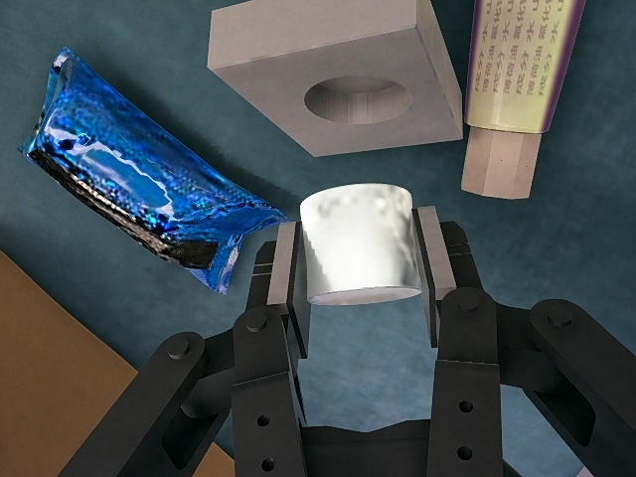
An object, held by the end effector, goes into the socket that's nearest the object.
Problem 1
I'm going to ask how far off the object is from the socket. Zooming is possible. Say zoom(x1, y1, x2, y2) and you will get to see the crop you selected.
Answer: zoom(260, 0, 590, 330)
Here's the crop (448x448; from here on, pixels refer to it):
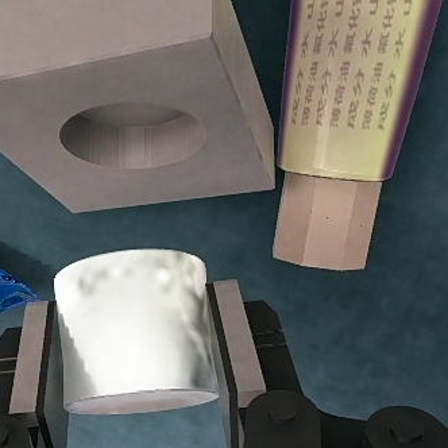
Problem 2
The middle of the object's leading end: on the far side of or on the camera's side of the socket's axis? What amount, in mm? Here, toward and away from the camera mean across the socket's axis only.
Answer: 6.0 mm to the camera's side
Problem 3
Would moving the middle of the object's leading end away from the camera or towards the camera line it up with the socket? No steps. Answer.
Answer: Away
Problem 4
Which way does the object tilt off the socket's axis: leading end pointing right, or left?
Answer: Left
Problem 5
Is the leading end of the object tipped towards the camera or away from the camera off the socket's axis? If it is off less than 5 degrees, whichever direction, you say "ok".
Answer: ok
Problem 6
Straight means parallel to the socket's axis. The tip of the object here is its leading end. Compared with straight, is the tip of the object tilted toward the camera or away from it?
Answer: The tip is tilted 2° away from the camera.
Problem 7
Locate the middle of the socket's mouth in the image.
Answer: (132, 138)
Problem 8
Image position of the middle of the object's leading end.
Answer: (129, 274)
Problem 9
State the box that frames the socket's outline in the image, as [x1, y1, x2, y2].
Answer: [59, 102, 205, 168]
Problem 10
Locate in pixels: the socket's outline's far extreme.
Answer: (131, 168)
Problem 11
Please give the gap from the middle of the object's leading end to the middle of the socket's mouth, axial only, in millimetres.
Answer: 36.5
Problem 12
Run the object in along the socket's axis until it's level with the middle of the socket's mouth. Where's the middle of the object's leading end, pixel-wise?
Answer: (132, 127)
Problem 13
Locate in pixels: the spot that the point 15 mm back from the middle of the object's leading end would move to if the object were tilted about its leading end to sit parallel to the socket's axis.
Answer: (127, 339)
